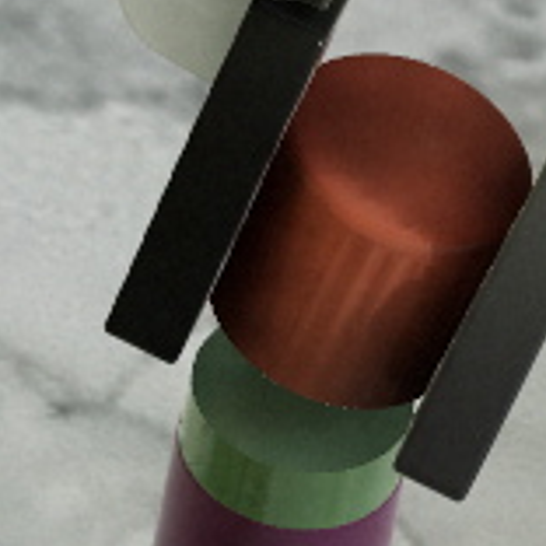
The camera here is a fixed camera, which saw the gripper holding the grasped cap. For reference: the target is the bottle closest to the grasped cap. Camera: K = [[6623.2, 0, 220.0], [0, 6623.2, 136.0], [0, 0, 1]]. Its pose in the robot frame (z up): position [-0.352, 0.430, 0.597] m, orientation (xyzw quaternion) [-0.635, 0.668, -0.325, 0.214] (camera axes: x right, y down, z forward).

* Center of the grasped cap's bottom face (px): [332, 308]
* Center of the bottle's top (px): [303, 387]
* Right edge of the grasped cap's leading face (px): [457, 350]
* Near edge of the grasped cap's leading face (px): [313, 403]
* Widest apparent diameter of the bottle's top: 229 px
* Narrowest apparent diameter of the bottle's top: 164 px
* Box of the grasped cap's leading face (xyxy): [204, 207, 458, 412]
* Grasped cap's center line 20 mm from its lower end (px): [403, 161]
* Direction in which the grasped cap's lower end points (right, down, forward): [-0.30, 0.66, 0.69]
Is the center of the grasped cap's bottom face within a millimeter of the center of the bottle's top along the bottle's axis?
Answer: No
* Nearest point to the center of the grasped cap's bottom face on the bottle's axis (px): [317, 317]
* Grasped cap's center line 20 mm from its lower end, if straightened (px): [363, 150]
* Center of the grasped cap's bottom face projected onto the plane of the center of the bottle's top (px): [318, 378]
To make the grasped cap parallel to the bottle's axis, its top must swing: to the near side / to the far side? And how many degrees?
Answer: 0 degrees
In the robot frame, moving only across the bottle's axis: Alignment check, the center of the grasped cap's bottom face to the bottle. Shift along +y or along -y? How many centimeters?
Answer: +y, 0.15 cm
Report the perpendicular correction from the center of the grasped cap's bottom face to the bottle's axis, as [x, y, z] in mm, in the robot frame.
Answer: [-1.2, 1.5, 0.0]
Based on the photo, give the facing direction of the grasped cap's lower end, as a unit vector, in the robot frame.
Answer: [0.04, 0.17, -0.98]
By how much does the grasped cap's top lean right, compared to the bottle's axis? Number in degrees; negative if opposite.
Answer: +10
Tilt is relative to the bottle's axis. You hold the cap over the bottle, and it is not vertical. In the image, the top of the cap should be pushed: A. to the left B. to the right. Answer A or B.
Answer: A
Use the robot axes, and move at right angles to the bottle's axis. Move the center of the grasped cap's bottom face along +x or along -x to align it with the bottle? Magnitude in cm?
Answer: -x, 0.12 cm
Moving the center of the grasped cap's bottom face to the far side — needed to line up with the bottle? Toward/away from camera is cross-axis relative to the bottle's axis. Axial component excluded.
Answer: No
